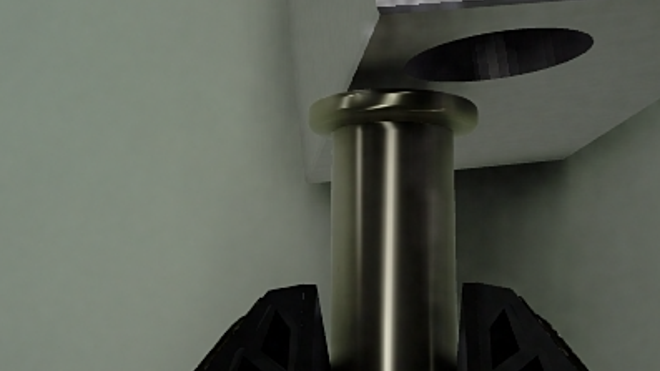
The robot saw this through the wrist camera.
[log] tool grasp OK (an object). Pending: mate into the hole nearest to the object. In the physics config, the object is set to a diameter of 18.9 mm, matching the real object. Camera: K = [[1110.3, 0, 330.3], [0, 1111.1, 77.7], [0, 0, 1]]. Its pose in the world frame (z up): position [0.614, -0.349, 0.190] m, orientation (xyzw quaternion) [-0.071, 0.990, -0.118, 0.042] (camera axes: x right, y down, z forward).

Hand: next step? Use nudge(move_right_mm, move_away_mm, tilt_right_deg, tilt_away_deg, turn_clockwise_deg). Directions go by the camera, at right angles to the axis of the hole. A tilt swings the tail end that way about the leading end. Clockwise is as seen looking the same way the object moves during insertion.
nudge(12.0, -6.7, 7, 1, 0)
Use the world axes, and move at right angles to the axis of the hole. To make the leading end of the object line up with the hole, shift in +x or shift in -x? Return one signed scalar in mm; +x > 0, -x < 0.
-11
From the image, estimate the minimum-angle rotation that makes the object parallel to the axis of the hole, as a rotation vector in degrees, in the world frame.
[0, 0, 7]
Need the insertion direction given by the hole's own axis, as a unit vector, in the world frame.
[0.26, -0.97, 0.00]
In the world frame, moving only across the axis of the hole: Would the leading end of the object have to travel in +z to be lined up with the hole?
Yes
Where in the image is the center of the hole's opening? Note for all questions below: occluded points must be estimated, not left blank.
(498, 57)
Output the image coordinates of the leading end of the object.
(392, 106)
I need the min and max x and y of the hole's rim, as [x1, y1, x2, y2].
[404, 27, 593, 82]
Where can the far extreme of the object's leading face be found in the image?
(398, 124)
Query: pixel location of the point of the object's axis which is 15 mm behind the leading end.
(393, 242)
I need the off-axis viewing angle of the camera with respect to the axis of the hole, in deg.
76
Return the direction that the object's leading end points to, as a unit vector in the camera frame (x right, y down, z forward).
[0.01, -0.97, 0.25]
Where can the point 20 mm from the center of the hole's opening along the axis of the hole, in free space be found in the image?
(527, 248)
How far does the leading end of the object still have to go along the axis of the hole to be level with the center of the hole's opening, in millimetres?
2 mm
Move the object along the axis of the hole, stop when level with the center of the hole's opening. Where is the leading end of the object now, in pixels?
(389, 86)
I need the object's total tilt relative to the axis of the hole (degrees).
7
